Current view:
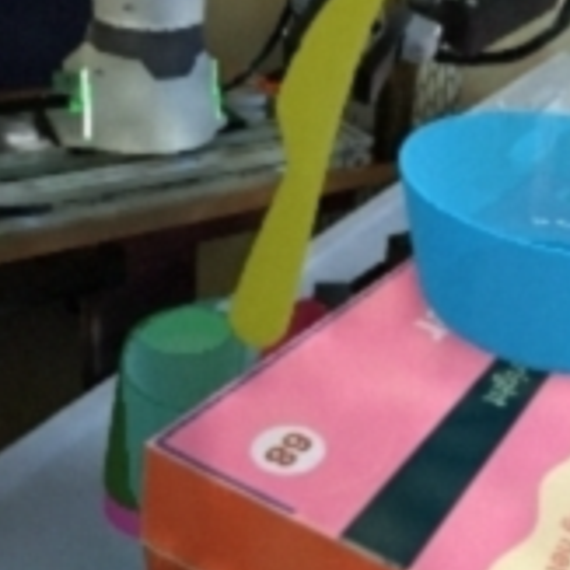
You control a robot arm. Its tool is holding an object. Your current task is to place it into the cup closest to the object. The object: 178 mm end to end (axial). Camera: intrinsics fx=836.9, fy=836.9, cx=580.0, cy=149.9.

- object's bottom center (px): [254, 346]
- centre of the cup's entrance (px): [235, 350]
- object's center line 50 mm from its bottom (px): [281, 253]
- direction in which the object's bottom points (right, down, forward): [-0.36, 0.85, 0.38]
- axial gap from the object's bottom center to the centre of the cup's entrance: 2.0 mm
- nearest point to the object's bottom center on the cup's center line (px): [236, 346]

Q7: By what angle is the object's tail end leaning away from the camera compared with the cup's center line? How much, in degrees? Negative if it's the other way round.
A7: -7.7

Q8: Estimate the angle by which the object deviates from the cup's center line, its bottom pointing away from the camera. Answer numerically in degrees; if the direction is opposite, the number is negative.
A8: 7.7
